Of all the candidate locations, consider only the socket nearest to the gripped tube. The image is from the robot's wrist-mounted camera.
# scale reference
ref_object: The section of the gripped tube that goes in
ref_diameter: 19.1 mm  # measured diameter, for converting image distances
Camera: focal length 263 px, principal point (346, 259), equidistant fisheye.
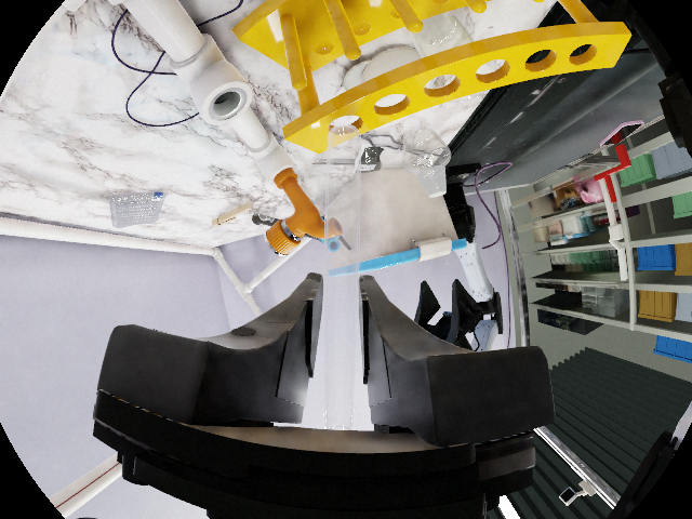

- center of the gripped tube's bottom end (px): (344, 124)
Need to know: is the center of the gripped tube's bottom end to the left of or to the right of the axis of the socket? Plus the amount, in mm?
0.6 mm left
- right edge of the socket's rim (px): (363, 121)
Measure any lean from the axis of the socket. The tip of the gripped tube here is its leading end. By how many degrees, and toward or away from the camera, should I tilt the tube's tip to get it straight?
4.5 degrees, away from the camera.
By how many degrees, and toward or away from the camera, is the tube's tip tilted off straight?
4.5 degrees, toward the camera.
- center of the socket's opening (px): (345, 125)
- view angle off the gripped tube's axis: 64.5°
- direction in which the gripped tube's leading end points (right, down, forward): [0.02, -1.00, -0.07]
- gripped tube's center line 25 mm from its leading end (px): (343, 163)
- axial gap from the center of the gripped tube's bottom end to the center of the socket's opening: 4.7 mm
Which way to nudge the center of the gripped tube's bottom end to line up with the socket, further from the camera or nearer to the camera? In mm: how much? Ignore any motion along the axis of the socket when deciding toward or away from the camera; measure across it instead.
9.1 mm further
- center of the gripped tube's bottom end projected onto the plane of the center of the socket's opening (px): (343, 118)
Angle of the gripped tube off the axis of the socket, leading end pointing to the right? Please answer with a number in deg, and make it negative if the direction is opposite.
14.2
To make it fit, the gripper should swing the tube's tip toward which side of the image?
Left
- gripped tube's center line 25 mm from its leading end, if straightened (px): (354, 161)
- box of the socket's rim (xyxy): [328, 115, 362, 134]
